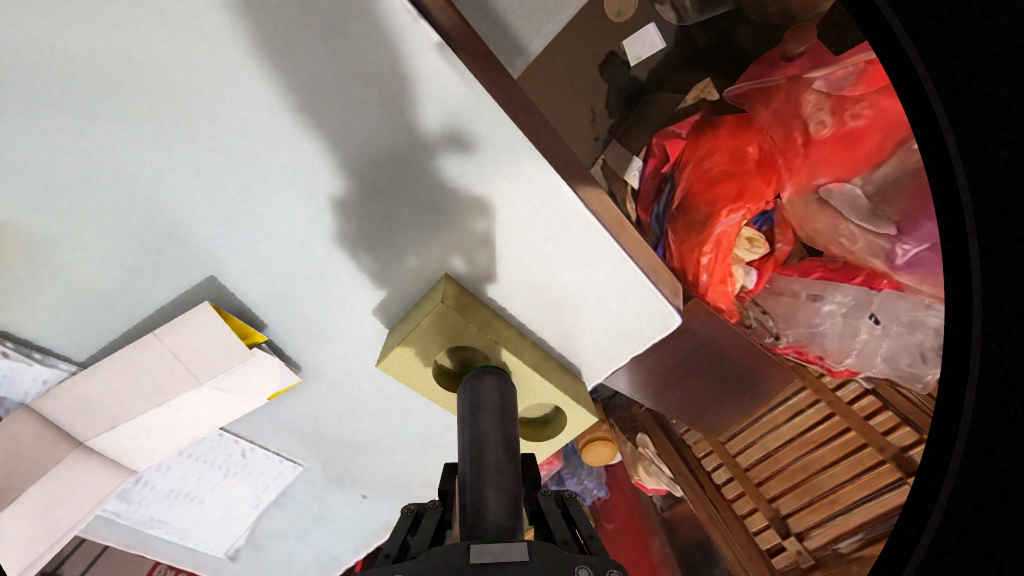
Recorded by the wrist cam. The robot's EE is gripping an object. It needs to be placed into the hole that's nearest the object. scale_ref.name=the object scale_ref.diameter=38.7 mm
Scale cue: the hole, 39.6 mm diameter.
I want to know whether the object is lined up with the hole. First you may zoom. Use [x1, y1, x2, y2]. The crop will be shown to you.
[350, 290, 620, 560]
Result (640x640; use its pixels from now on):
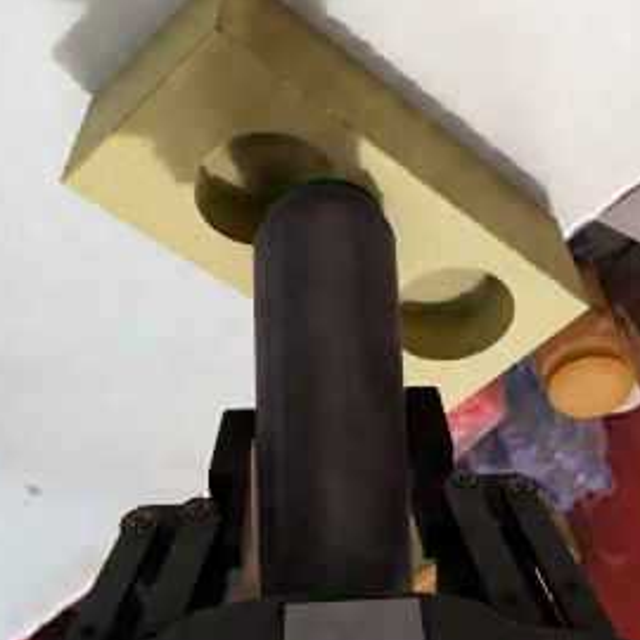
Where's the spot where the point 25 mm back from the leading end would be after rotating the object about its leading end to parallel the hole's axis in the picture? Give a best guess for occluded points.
(326, 296)
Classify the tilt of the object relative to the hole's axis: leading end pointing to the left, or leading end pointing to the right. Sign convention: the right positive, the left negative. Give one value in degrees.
0
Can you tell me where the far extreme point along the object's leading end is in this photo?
(323, 274)
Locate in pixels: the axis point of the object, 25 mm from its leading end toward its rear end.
(326, 294)
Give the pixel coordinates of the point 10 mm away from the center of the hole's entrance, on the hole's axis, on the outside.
(266, 216)
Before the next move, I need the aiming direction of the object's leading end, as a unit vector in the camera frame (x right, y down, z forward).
[-0.09, -0.43, 0.90]
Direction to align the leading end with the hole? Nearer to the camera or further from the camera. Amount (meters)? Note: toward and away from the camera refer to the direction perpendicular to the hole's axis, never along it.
0.0121 m nearer
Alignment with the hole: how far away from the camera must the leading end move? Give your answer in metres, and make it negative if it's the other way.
-0.0121
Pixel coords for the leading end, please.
(324, 227)
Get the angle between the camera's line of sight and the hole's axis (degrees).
40
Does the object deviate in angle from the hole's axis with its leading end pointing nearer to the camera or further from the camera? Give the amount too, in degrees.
1 deg further
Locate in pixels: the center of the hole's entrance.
(267, 191)
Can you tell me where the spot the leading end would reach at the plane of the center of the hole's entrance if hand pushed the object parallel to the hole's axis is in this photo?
(324, 224)
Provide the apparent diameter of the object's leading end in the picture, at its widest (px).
123
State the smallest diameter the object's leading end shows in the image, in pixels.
96
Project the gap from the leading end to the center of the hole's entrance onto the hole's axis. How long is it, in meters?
0.0014 m
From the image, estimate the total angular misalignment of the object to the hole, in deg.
1
